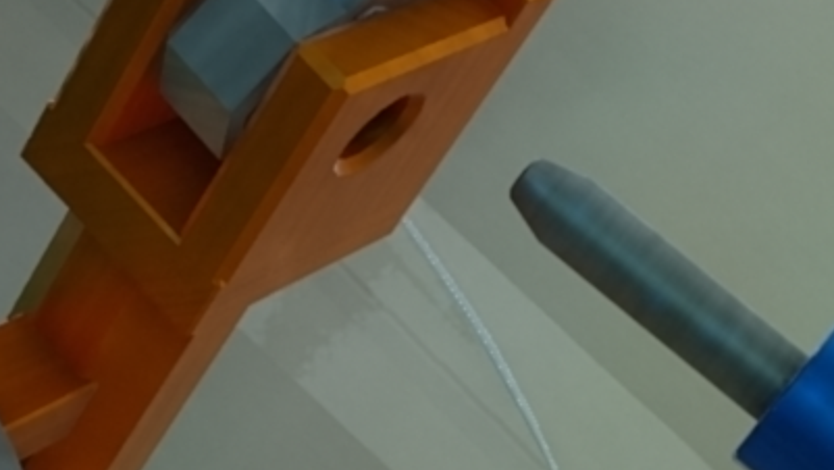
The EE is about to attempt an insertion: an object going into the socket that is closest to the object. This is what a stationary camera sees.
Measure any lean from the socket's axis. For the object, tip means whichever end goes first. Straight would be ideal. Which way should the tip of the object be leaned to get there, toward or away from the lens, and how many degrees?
Away from the lens, 4°

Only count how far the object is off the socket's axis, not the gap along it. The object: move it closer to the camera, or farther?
Closer

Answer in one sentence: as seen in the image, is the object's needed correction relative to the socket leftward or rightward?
Its needed correction is leftward.

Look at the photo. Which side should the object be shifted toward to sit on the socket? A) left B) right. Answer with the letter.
A

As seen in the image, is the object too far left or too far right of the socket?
Too far right

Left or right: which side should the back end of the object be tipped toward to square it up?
Left

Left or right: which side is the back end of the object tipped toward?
Right

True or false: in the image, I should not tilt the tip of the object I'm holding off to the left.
True
